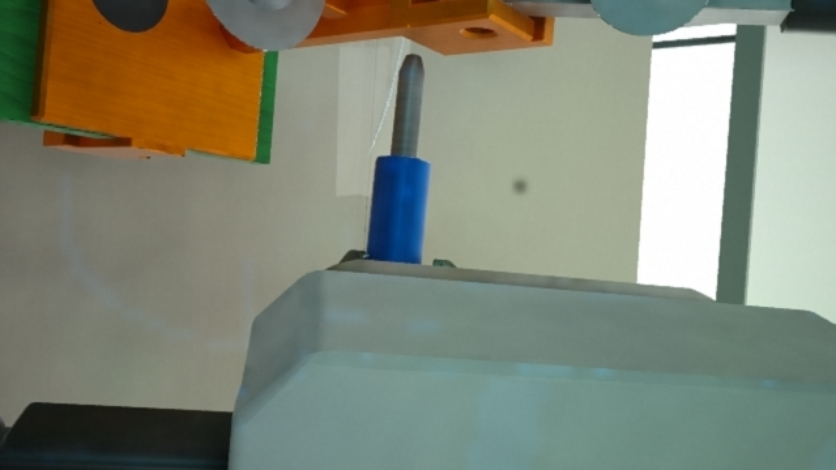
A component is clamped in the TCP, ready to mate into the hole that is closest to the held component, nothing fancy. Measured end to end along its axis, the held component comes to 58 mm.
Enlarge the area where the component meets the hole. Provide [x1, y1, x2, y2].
[300, 0, 530, 230]
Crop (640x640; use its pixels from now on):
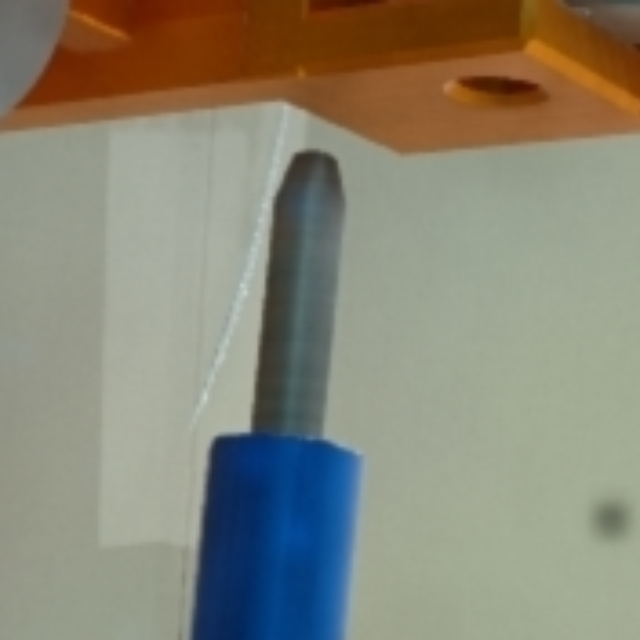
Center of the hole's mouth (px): (497, 90)
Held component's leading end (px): (315, 156)
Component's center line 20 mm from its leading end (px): (290, 396)
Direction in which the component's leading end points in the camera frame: [0.10, -0.99, 0.11]
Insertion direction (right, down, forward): [0.09, -1.00, 0.00]
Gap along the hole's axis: 3.4 mm
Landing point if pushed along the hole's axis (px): (318, 115)
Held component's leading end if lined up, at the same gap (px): (493, 134)
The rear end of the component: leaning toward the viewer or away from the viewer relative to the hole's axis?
Toward
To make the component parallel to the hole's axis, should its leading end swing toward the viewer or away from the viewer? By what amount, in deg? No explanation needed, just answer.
Toward, 6 deg
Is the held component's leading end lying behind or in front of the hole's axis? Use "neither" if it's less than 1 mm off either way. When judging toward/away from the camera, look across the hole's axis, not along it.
Behind
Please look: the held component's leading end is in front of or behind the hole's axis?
Behind
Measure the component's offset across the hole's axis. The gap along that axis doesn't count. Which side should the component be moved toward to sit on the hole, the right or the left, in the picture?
right
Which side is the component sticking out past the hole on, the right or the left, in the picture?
left
